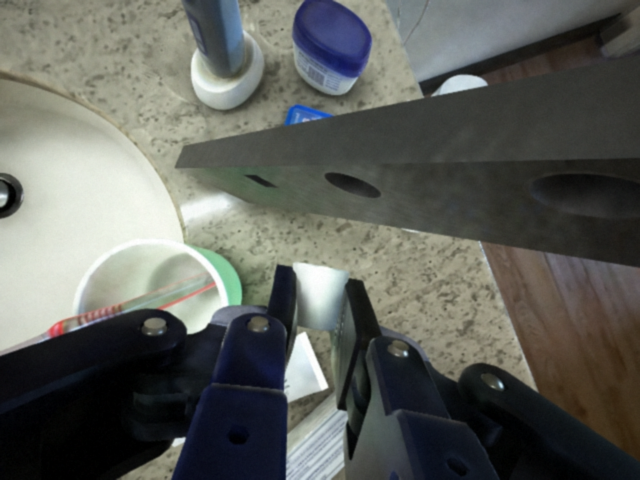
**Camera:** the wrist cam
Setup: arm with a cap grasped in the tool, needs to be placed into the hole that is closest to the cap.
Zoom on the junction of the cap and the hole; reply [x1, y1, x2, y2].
[170, 130, 440, 400]
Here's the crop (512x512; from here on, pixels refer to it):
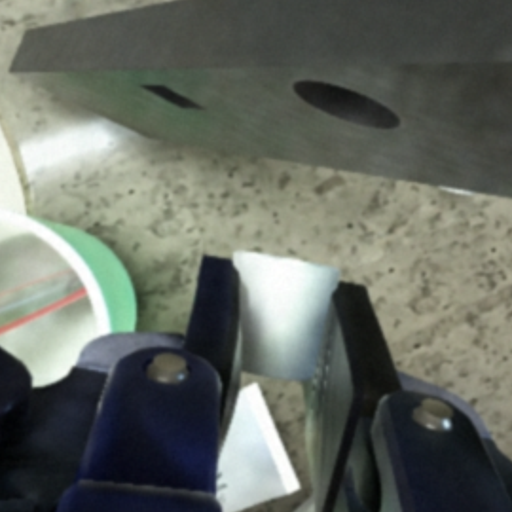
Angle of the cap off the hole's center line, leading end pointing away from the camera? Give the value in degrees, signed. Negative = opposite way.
0.9
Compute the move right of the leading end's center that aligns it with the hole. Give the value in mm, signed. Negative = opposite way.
0
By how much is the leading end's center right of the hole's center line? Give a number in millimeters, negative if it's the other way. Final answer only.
0
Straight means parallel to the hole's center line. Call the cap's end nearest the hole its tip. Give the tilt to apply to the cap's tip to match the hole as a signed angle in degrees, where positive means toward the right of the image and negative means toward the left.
+10.4°
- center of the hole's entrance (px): x=345, y=105
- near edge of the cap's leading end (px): x=288, y=258
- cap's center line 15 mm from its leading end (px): x=272, y=346
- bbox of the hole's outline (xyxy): [292, 80, 400, 128]
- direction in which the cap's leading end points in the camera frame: [0.18, -0.98, 0.11]
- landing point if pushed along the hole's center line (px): x=344, y=109
